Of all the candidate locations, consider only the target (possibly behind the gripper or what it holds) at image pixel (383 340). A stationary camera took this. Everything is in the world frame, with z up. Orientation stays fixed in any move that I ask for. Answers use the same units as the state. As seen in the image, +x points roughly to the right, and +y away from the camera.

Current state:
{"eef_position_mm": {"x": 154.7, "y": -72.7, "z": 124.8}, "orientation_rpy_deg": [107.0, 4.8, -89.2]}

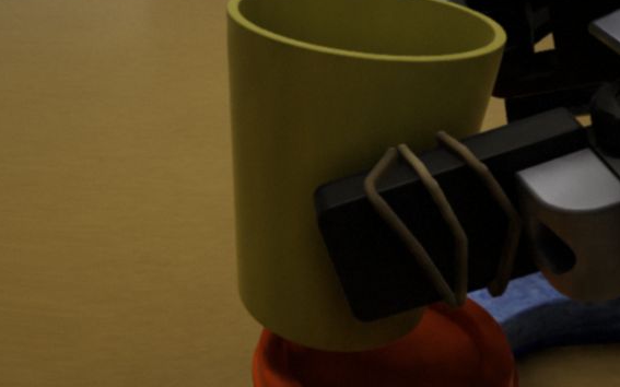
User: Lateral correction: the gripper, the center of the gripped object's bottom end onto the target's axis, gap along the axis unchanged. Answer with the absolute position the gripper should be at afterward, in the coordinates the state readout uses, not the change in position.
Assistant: {"x": 164.7, "y": -74.1, "z": 124.8}
